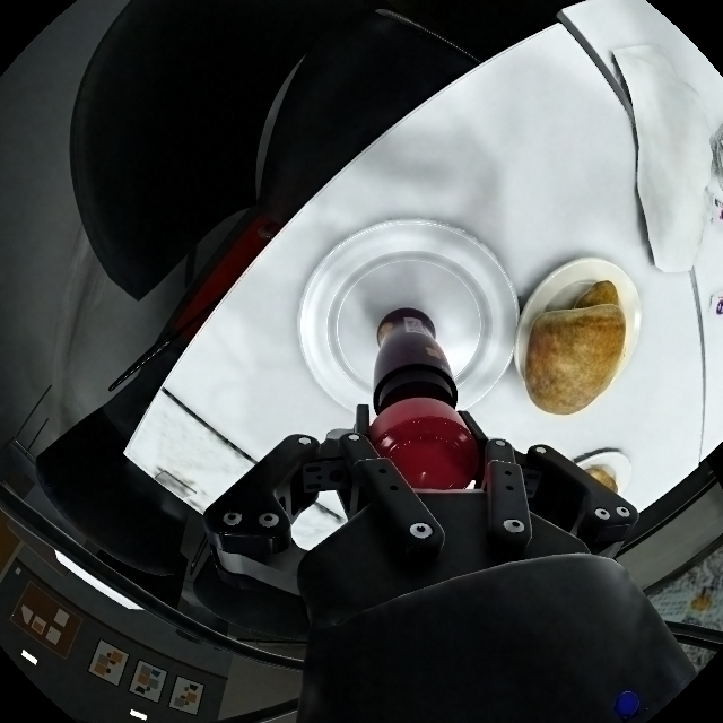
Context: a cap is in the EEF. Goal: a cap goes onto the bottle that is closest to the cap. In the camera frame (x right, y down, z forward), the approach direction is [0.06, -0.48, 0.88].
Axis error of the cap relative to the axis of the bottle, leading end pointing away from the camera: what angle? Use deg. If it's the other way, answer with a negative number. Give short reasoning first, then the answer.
If it were straight, the cap would be seen about 44° from end-on
It's seen about 32° from end-on
Its rear end leans 44 - 32 = 12° towards the camera, so its leading end points away from the camera
So: 12
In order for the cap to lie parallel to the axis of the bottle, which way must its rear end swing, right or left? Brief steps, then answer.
Leading end at (416, 444)
20 mm back along its center line: (423, 467)
If it were straight, that would be at (420, 475)
The difference has a component of 4.0 px right
At about 2.31 px/mm, that's 4.0 / 2.31 = 1.7 mm
Its rear end leans asin(1.7 / 20) = 5° that way, so its leading end points left
So: left
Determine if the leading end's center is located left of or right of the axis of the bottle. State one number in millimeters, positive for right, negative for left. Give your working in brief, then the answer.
Leading end at (416, 444), bottle at (417, 413)
Gap along the axis ≈ 23.7 mm
Pushed straight on, it lands at (413, 414)
Its miss has a component of 3.9 px left
Scale that way ≈ 1.84 px/mm
Offset = 3.9 / 1.84 = 2.1 mm
So: -2.1
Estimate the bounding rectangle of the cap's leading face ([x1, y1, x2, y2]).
[365, 396, 466, 484]
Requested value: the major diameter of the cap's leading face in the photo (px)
102
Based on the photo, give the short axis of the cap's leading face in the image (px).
85
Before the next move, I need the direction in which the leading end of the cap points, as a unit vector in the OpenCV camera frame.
[0.02, -0.27, 0.96]
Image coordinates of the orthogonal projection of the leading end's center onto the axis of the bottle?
(421, 443)
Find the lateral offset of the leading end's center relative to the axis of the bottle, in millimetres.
2.1
